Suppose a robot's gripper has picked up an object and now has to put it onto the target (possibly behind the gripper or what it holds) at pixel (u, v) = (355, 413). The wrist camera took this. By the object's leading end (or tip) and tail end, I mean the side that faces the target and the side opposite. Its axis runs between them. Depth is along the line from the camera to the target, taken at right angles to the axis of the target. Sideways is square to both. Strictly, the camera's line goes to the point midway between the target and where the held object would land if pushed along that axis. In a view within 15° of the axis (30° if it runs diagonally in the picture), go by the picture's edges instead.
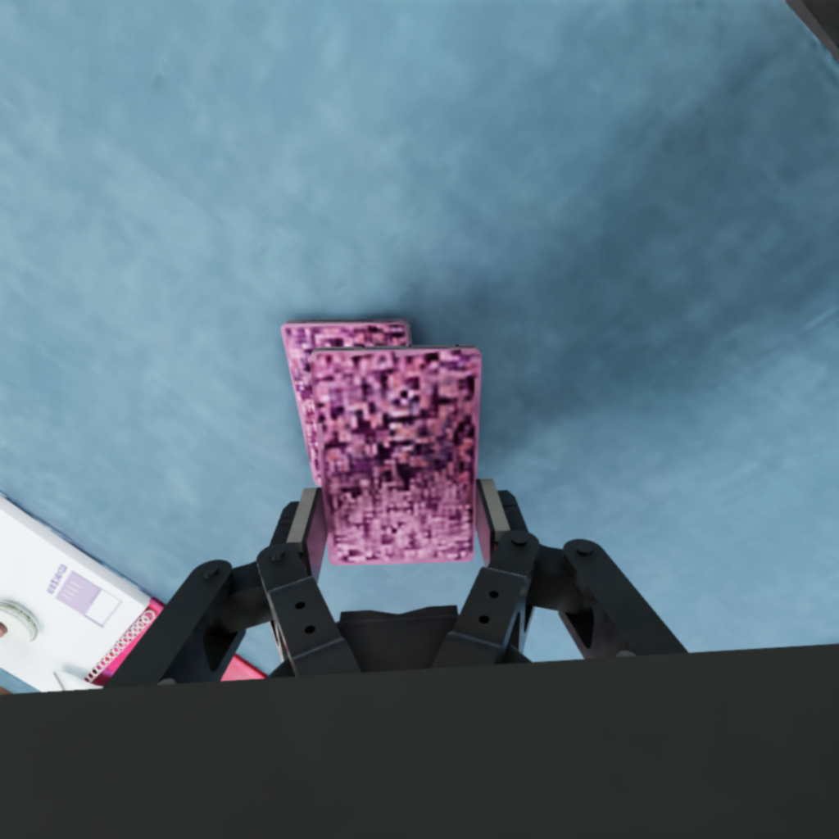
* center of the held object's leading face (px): (399, 459)
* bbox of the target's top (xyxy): [278, 322, 423, 493]
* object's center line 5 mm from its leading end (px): (399, 465)
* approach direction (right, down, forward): [0.21, -0.49, 0.85]
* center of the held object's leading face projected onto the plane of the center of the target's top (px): (422, 406)
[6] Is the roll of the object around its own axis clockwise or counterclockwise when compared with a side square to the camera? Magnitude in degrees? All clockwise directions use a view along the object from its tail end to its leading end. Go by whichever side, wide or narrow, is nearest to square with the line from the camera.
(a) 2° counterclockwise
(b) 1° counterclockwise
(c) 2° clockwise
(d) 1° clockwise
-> a
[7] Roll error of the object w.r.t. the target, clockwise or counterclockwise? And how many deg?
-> 3° clockwise
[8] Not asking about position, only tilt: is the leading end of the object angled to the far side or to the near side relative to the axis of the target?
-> far side
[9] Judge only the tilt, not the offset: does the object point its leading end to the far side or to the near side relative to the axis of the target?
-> far side
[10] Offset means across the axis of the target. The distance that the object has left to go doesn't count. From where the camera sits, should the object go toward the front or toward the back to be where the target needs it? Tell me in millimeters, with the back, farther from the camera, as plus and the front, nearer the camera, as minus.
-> +22.0 mm
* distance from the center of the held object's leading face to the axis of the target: 34.0 mm
